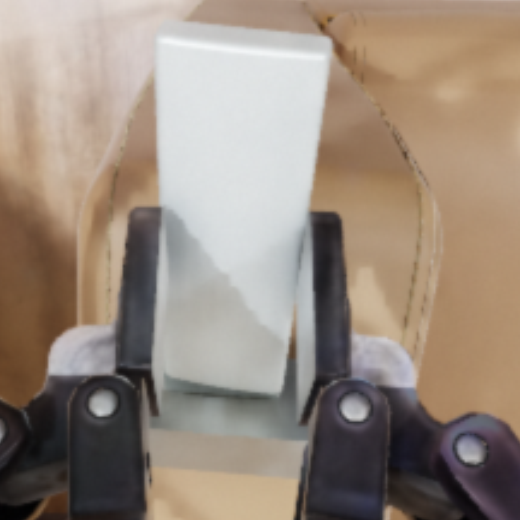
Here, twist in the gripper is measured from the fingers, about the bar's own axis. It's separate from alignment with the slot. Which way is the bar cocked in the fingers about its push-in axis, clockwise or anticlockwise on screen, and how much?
clockwise, 9°
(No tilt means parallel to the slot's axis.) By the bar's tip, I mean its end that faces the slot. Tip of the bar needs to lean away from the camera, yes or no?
Yes
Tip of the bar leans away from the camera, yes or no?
No
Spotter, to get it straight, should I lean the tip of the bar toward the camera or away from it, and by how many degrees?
Away from the camera, 8°
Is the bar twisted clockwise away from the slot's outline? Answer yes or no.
Yes
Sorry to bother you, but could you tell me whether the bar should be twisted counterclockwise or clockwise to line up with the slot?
Counterclockwise
